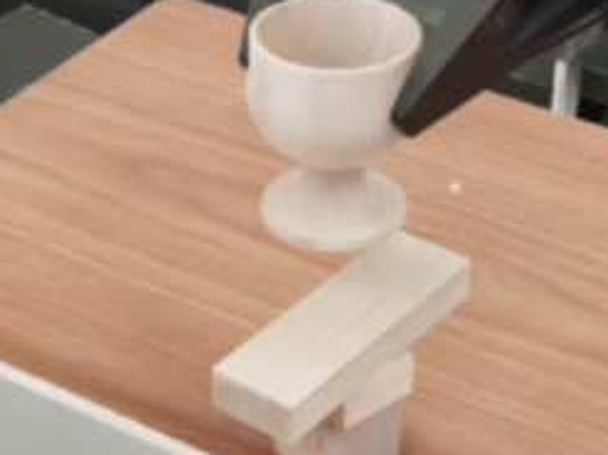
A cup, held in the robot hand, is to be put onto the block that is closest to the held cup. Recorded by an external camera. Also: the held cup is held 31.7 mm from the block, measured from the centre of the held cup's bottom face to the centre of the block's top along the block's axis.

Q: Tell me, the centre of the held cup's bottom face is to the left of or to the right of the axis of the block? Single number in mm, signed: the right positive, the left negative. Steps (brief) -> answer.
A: Lower end at x=333, y=212, block at x=345, y=311
Gap along the axis ≈ 31.7 mm
Pushed straight on, it lands at x=332, y=301
Its miss has a component of 13.3 px to the left
Scale that way ≈ 3.38 px/mm
Offset = 13.3 / 3.38 = 3.9 mm
Answer: -3.9
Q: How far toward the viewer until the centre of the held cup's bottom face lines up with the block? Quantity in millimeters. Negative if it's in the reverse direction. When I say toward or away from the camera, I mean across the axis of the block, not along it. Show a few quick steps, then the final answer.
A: Lower end at x=333, y=212, block at x=345, y=311
Gap along the axis ≈ 31.7 mm
Pushed straight on, it lands at x=332, y=301
Its miss has a component of 9.5 px away from the viewer
Scale that way ≈ 2.02 px/mm
Offset = 9.5 / 2.02 = 4.7 mm
Answer: 4.7
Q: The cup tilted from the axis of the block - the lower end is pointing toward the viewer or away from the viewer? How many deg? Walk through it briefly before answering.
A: If it were straight, the cup would be seen about 56° from end-on
It's seen about 57° from end-on
Its rear end leans 57 - 56 = 1° away from the viewer, so its lower end points toward the viewer
Answer: 1 degree toward
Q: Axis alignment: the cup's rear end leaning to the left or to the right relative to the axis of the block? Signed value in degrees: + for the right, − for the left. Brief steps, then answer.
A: Lower end at x=333, y=212
50 mm back along its center line: x=336, y=55
If it were straight, that would be at x=335, y=57
The difference has a component of 0.7 px to the right
At about 3.72 px/mm, that's 0.7 / 3.72 = 0.2 mm
Its rear end leans asin(0.2 / 50) = 0° that way
Answer: 0
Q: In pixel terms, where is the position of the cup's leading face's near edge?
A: x=332, y=253
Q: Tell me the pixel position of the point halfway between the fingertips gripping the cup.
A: x=328, y=103
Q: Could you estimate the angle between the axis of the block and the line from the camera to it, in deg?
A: 53
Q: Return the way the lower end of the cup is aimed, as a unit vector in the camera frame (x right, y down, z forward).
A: [-0.01, 0.78, 0.62]
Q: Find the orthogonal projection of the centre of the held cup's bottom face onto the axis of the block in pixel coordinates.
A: x=347, y=222
